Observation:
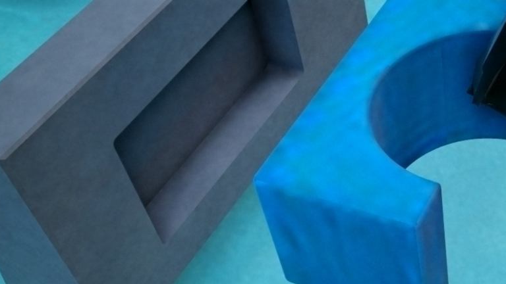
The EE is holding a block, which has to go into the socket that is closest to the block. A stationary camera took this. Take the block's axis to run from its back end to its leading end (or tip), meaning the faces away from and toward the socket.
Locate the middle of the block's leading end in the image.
x=344, y=124
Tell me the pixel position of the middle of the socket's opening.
x=223, y=102
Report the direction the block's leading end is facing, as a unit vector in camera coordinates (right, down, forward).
[-0.87, -0.26, 0.42]
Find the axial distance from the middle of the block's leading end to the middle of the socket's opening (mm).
33.8
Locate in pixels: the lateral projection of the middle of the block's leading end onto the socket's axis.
x=357, y=136
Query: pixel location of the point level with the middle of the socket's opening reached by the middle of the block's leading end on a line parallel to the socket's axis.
x=206, y=90
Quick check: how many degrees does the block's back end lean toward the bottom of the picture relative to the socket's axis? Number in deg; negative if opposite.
0
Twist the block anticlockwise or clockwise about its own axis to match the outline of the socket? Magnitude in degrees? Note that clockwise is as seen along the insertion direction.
1 degree clockwise
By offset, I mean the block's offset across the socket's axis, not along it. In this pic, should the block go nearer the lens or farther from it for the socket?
Farther
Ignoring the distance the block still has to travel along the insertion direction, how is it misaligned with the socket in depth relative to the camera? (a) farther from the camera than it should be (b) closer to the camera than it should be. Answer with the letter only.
b
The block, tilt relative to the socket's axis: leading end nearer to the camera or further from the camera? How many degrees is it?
1 degree nearer
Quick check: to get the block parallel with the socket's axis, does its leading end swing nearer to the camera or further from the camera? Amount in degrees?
1 degree further
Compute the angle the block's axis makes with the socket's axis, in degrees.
1
